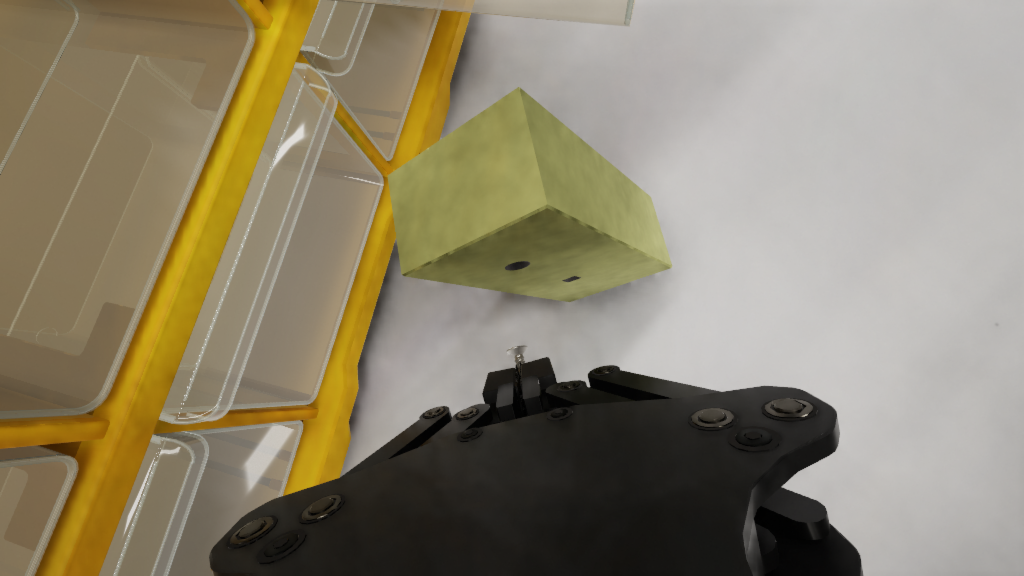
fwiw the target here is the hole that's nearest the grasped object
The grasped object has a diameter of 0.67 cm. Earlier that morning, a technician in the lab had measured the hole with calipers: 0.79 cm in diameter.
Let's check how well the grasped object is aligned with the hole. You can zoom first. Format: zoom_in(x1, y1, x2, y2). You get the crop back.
zoom_in(420, 240, 570, 390)
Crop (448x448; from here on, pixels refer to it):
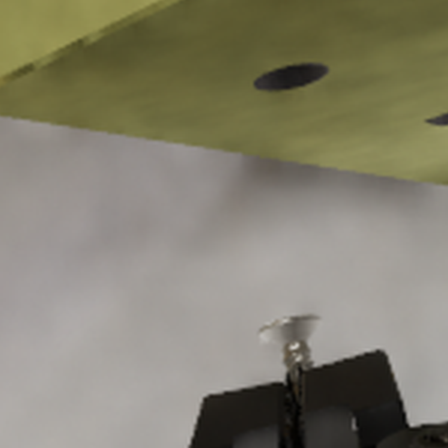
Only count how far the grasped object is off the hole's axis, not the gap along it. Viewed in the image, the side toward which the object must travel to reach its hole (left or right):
Right
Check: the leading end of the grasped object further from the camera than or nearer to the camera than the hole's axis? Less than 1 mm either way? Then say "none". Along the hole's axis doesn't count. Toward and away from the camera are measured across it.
nearer
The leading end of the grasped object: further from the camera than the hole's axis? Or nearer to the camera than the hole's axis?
nearer
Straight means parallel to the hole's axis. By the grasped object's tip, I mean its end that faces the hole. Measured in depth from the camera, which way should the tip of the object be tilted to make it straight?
Toward the camera
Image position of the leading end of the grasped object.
(289, 324)
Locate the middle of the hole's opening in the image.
(291, 77)
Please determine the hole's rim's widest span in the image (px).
71 px
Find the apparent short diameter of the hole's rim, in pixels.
21 px
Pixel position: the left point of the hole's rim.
(256, 84)
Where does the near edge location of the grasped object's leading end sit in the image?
(287, 317)
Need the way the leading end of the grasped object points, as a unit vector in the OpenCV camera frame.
[-0.21, -0.91, 0.35]
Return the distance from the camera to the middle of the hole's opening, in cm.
14.7 cm
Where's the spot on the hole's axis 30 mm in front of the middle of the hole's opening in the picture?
(348, 343)
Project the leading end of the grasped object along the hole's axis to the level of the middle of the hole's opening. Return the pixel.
(240, 80)
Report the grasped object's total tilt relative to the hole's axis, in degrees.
6°
